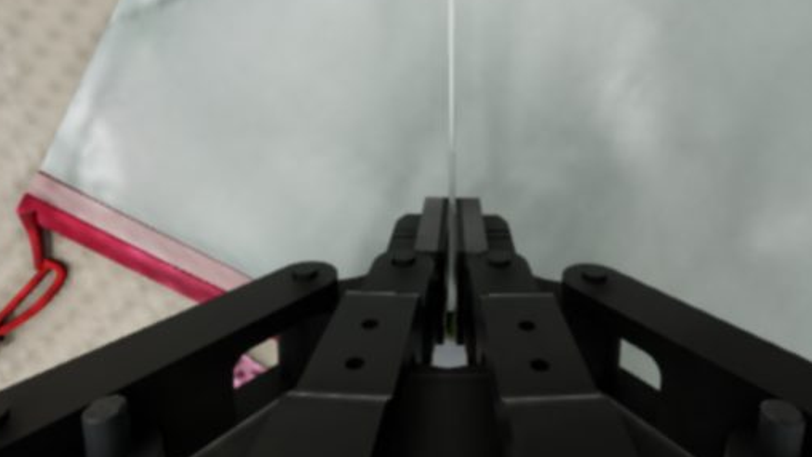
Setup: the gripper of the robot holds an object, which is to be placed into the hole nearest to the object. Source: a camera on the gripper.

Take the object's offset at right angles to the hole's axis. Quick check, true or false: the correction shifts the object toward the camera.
False

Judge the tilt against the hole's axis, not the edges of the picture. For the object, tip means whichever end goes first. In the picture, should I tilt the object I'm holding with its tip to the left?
Yes

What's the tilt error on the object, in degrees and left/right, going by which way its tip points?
14.4° right

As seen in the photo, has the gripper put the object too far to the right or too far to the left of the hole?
It has put it too far to the left.

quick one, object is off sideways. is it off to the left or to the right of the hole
to the left

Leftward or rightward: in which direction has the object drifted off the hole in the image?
Leftward

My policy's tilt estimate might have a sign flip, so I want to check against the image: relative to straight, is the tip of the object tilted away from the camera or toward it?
The tip is tilted away from the camera.

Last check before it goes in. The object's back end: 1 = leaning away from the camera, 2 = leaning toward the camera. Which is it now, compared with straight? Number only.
2
